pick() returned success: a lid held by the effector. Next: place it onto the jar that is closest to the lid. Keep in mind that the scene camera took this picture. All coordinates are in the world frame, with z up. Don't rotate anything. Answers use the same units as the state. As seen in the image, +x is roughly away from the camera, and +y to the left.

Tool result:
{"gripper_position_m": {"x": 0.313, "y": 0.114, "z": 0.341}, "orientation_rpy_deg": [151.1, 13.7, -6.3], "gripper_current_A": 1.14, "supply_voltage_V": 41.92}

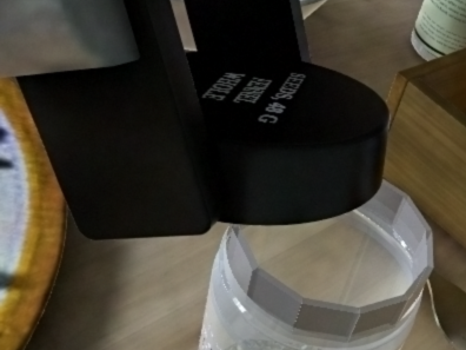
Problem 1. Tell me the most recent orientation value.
[151.1, 13.7, -6.3]
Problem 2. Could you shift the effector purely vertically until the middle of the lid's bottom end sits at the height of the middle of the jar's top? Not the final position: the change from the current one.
{"x": 0.000, "y": 0.000, "z": -0.011}
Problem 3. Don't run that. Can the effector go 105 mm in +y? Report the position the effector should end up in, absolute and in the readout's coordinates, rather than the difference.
{"x": 0.313, "y": 0.219, "z": 0.341}
